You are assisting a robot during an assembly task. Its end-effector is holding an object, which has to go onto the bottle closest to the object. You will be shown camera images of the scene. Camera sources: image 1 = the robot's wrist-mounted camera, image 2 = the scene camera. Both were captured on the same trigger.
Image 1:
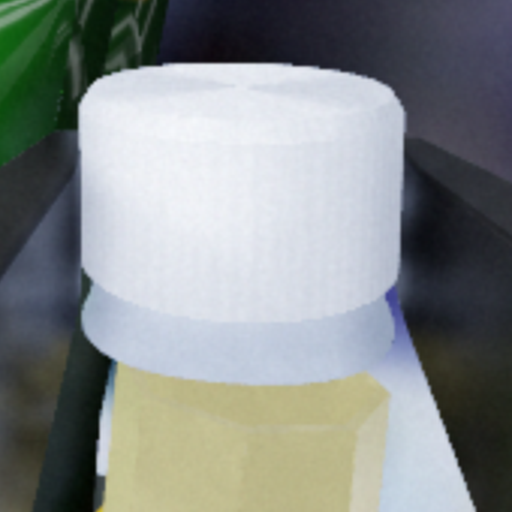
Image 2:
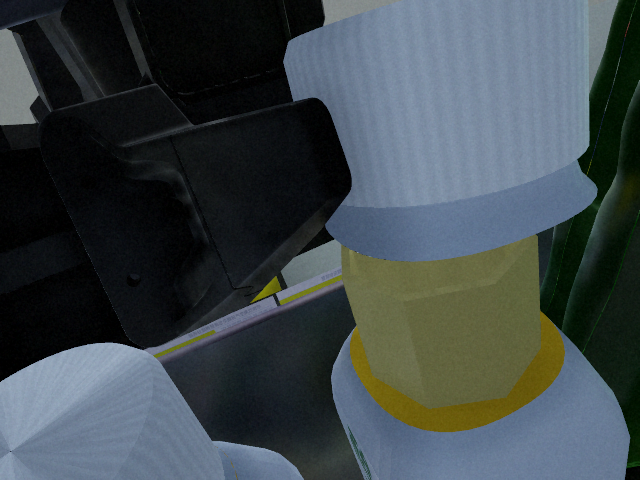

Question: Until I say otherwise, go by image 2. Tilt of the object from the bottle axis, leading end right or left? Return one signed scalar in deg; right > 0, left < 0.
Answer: -1

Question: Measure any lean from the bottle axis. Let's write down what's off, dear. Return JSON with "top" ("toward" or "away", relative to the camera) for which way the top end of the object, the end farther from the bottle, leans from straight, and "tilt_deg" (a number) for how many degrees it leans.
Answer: {"top": "away", "tilt_deg": 8}

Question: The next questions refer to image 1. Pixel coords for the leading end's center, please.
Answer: (236, 305)

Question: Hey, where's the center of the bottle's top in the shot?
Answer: (251, 371)

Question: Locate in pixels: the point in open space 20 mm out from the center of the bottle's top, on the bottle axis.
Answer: (268, 200)

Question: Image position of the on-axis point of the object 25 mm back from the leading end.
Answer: (239, 98)

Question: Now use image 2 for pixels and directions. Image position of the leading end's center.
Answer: (445, 200)

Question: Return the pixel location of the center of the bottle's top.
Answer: (428, 237)

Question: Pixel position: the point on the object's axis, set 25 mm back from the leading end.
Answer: (419, 19)

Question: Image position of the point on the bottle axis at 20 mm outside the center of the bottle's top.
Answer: (407, 117)

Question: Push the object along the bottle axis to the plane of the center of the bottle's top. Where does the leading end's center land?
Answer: (450, 236)

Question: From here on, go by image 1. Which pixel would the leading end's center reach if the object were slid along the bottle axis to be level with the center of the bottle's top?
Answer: (230, 360)

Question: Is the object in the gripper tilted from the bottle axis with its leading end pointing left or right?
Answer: right
